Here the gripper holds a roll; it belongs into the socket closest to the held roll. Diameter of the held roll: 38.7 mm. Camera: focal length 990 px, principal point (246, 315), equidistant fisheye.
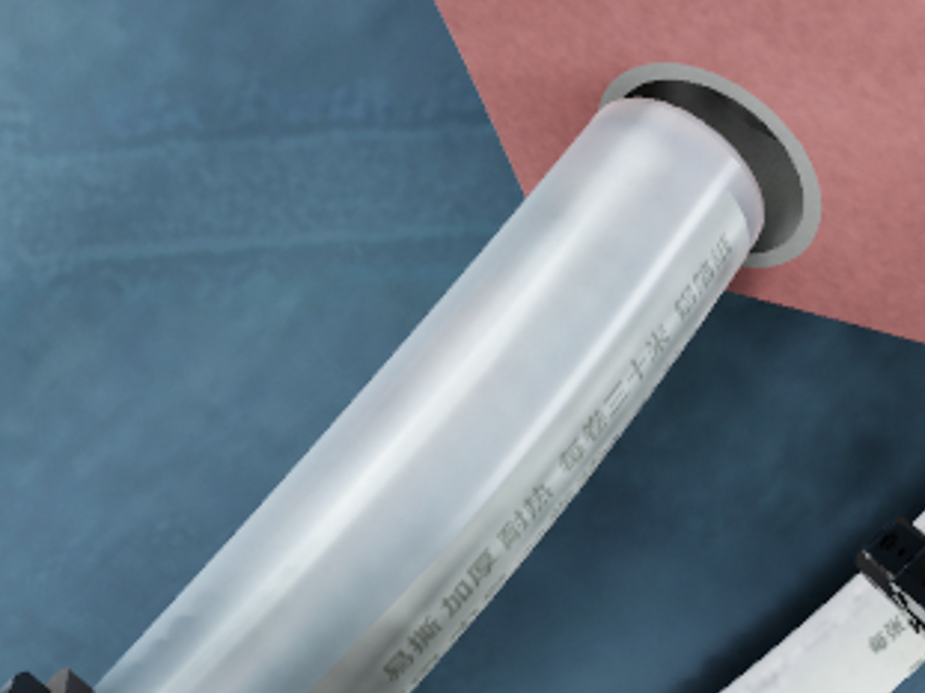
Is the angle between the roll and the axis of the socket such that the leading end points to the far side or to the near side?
Near side
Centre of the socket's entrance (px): (705, 170)
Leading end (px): (681, 170)
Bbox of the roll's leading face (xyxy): [600, 92, 767, 241]
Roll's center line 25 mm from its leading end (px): (611, 263)
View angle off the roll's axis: 57 degrees
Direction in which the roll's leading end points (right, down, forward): [0.67, -0.72, 0.17]
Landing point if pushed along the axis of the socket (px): (688, 160)
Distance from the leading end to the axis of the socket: 4 mm
